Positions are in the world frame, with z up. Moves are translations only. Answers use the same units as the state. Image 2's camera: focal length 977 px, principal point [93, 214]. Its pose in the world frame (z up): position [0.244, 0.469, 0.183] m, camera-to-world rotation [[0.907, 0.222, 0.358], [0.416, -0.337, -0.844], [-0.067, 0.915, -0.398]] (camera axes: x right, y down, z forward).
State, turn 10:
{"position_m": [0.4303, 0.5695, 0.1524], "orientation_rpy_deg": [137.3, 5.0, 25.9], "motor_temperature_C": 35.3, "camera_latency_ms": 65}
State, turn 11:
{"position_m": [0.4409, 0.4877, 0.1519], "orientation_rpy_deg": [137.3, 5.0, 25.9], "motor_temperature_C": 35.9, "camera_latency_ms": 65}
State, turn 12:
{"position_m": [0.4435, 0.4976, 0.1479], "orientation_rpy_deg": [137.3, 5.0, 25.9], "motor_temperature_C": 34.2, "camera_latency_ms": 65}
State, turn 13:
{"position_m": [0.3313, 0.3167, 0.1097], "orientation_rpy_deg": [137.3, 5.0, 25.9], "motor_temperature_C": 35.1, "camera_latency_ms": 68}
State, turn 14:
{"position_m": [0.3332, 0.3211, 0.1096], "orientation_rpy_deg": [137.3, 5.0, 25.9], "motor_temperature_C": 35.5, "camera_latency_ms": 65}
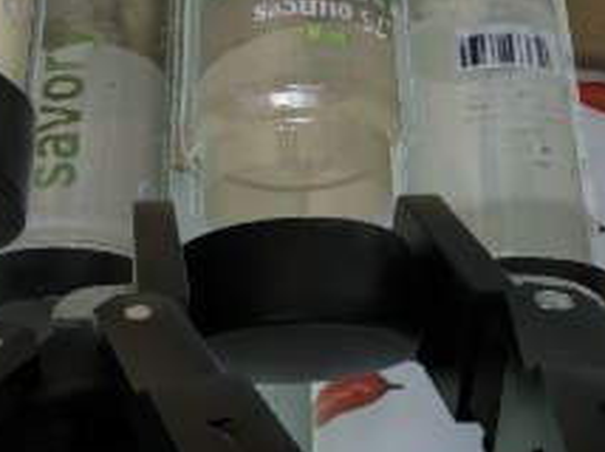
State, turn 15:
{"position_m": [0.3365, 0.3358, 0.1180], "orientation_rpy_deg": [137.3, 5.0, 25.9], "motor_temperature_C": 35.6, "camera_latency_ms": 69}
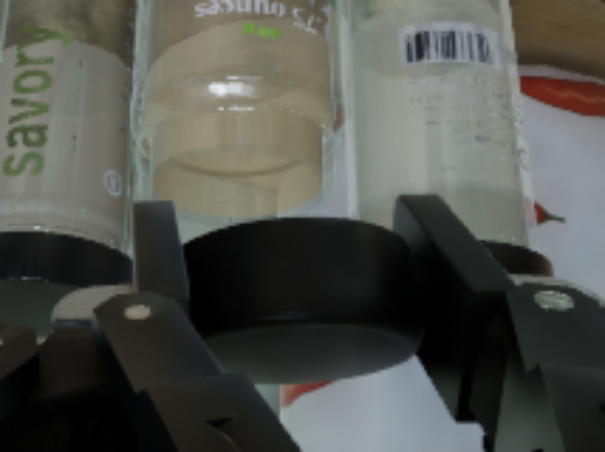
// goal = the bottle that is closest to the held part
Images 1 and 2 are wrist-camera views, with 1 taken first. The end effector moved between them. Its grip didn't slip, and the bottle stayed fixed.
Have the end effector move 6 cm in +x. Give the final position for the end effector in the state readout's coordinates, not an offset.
[0.3965, 0.3358, 0.1180]
